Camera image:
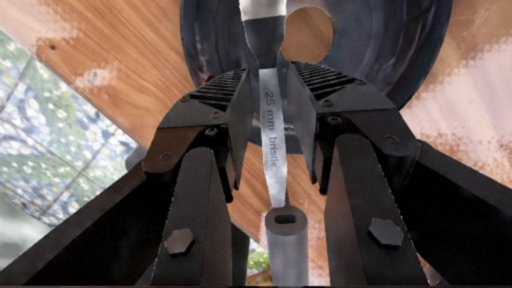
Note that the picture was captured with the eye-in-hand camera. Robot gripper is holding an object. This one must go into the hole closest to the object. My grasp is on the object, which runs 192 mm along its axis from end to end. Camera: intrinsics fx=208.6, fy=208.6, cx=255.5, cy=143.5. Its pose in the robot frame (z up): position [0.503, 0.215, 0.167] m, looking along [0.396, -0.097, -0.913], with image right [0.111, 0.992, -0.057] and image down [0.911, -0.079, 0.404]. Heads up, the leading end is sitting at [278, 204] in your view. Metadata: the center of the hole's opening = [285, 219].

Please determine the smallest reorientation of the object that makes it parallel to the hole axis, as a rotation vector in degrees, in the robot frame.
[0, -2, 1]

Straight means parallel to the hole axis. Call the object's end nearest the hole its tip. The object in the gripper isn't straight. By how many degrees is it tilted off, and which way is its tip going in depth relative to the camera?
2°, tip away from the camera

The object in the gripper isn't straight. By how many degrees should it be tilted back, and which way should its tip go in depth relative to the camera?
2°, tip toward the camera

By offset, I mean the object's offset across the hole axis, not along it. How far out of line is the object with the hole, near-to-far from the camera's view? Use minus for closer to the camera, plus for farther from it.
+7.1 mm

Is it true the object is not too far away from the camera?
No

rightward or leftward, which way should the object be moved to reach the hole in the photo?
rightward

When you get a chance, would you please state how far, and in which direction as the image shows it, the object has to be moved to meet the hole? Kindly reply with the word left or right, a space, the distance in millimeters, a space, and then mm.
right 4.3 mm

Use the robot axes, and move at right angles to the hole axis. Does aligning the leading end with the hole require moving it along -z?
No

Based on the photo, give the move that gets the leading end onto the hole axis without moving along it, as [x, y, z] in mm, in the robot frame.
[0.0, 4.3, 7.1]
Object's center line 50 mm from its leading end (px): [273, 142]
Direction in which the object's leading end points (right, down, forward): [0.11, 0.90, 0.43]
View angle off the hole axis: 46°
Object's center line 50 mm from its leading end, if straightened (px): [272, 141]
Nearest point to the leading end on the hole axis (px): [284, 210]
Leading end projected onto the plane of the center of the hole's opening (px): [278, 212]
